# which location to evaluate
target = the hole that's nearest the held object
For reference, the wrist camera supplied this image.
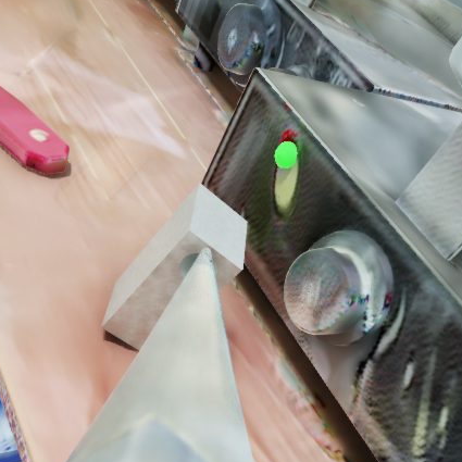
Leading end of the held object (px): (206,249)
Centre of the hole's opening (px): (198,269)
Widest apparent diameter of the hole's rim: 38 px
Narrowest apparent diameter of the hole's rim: 31 px
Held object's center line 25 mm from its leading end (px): (199,288)
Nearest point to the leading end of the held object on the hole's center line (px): (198,270)
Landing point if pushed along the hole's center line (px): (206,248)
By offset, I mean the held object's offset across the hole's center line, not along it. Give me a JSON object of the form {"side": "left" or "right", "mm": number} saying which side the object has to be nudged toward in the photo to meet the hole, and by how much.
{"side": "left", "mm": 2.0}
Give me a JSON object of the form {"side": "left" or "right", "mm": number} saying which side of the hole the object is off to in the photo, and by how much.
{"side": "right", "mm": 2.0}
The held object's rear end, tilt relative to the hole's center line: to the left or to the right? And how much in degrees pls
1° left
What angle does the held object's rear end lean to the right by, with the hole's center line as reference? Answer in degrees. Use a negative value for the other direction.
-1
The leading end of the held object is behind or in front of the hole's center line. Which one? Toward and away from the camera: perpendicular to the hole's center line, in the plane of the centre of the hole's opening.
In front
